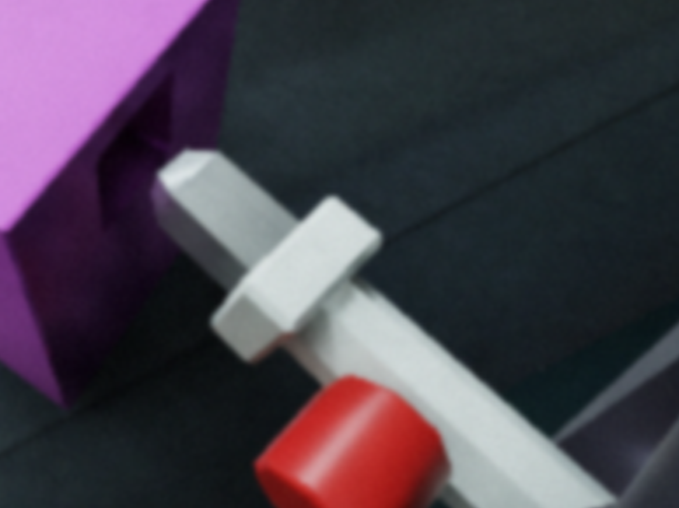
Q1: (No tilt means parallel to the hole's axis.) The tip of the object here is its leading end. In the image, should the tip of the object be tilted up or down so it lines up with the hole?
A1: down
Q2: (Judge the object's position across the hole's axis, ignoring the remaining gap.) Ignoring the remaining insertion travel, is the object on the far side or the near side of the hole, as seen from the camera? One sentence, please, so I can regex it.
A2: It is on the near side.
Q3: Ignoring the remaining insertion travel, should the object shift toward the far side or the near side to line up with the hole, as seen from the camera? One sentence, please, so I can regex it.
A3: It should shift toward the far side.
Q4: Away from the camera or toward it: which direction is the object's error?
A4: Toward the camera.
